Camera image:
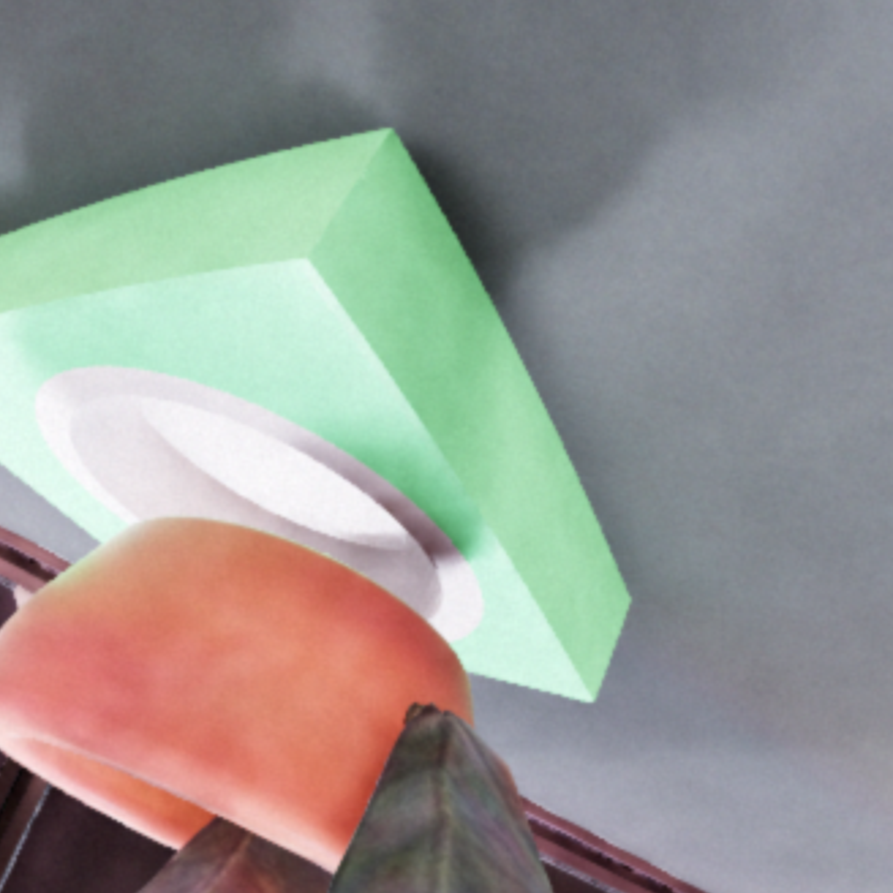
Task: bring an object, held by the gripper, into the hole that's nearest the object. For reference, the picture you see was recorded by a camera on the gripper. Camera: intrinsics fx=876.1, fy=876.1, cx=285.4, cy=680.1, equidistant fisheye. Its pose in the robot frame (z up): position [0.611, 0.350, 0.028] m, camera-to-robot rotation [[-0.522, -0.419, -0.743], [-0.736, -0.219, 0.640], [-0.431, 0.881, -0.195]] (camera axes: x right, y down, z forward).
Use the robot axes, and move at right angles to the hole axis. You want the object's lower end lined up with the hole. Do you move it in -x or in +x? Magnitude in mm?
-x, 9.6 mm
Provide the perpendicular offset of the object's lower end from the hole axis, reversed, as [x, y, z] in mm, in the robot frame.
[-9.6, 27.9, 0.0]
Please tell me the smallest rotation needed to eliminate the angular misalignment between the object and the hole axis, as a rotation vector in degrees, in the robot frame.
[-5, -4, 0]
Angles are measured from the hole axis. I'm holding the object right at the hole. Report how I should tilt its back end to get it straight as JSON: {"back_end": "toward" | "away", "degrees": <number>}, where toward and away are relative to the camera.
{"back_end": "away", "degrees": 7}
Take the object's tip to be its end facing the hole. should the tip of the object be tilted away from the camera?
no
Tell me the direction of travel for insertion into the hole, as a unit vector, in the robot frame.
[0.00, 0.00, -1.00]
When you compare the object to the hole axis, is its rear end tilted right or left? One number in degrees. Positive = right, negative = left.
1
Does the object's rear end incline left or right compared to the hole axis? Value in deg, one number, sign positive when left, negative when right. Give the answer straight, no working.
-1
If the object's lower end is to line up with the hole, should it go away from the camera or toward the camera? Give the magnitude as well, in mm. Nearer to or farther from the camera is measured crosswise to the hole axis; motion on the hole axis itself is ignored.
Away, 26.6 mm
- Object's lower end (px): [291, 625]
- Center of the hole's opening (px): [249, 523]
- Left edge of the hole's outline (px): [69, 435]
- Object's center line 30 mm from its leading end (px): [199, 820]
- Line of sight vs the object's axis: 69 degrees
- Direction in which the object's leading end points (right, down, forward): [0.40, -0.86, 0.30]
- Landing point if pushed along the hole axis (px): [349, 507]
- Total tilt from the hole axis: 7 degrees
